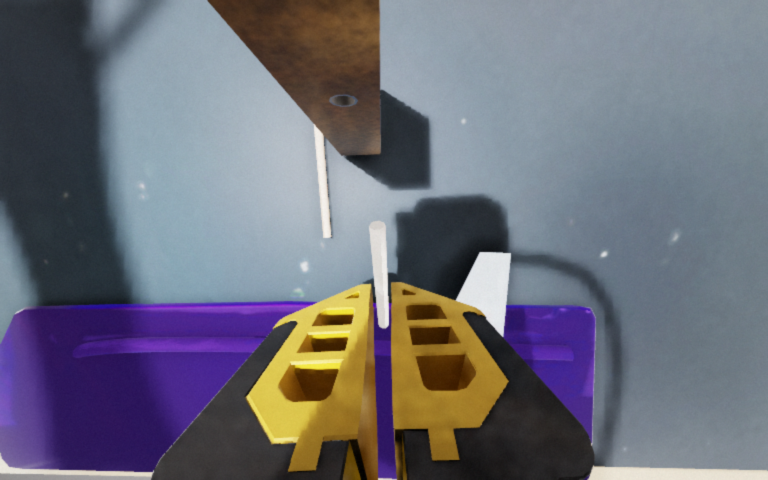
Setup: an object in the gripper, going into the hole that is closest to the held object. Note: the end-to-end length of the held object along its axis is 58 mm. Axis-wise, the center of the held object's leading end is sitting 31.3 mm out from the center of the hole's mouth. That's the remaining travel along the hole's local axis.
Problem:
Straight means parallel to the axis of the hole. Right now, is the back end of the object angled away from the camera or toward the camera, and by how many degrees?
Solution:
Away from the camera, 32.3 degrees
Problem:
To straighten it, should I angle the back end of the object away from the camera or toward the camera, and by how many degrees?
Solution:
Toward the camera, 32.3 degrees
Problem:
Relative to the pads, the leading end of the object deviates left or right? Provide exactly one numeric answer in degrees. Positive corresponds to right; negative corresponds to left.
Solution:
0.1
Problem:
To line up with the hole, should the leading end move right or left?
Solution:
left
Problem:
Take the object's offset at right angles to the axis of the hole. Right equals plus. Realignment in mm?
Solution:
-7.2 mm
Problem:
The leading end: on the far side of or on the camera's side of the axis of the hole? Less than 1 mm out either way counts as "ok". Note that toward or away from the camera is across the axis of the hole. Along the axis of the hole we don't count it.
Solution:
far side
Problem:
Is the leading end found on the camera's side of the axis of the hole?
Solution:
no
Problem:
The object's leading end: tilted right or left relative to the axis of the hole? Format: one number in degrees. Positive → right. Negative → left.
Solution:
-2.4
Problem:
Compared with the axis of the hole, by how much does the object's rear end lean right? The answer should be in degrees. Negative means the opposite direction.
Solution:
2.4
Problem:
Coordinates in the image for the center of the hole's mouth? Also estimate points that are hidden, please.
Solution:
[343, 100]
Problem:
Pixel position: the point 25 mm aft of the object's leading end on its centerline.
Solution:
[380, 278]
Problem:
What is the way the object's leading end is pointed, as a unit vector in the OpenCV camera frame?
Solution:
[-0.03, -0.75, -0.67]
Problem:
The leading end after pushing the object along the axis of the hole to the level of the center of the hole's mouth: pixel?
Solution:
[372, 112]
